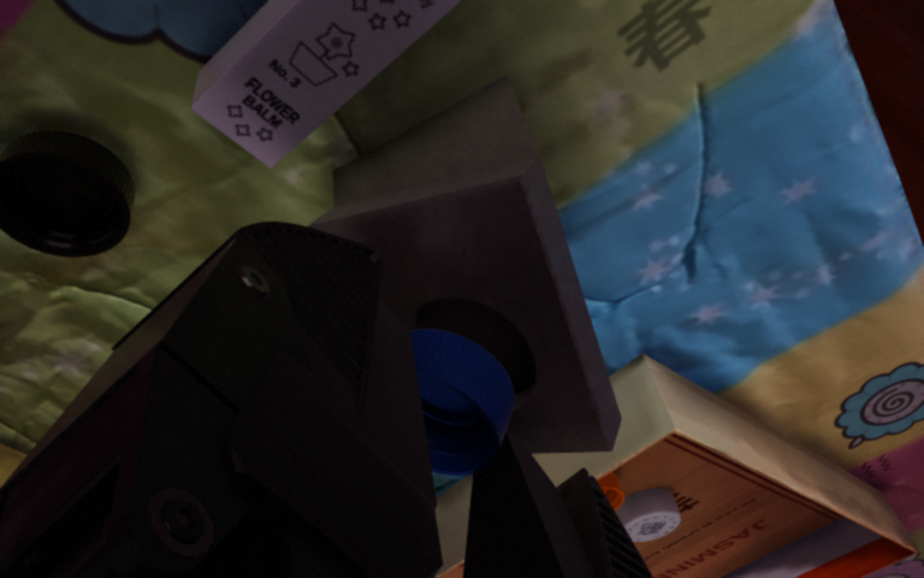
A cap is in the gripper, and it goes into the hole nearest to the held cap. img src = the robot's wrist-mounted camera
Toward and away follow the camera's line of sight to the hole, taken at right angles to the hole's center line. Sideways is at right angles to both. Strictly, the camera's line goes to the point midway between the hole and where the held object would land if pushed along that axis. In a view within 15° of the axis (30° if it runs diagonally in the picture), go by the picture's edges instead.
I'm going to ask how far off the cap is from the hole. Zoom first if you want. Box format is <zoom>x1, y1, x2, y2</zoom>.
<zoom>340, 190, 610, 460</zoom>
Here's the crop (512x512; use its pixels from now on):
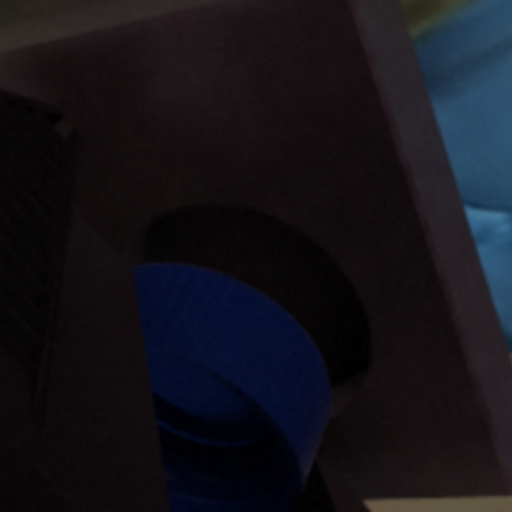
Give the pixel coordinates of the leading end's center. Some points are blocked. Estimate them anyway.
(207, 356)
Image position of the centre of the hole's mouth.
(239, 322)
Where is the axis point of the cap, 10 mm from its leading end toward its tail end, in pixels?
(176, 419)
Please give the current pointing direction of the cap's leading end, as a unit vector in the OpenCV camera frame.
[0.34, -0.61, 0.71]
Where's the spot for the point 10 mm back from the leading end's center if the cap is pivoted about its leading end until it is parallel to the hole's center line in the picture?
(173, 408)
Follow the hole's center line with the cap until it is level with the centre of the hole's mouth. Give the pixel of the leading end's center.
(239, 308)
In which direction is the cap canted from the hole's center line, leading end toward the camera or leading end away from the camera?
toward
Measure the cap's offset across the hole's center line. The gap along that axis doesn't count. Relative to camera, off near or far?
Near
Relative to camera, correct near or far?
Far
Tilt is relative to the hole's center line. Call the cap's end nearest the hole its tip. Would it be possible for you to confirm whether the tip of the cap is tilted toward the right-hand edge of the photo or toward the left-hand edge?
It is tilted toward the left-hand edge.
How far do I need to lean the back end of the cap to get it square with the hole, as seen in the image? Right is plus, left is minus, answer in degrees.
-5°
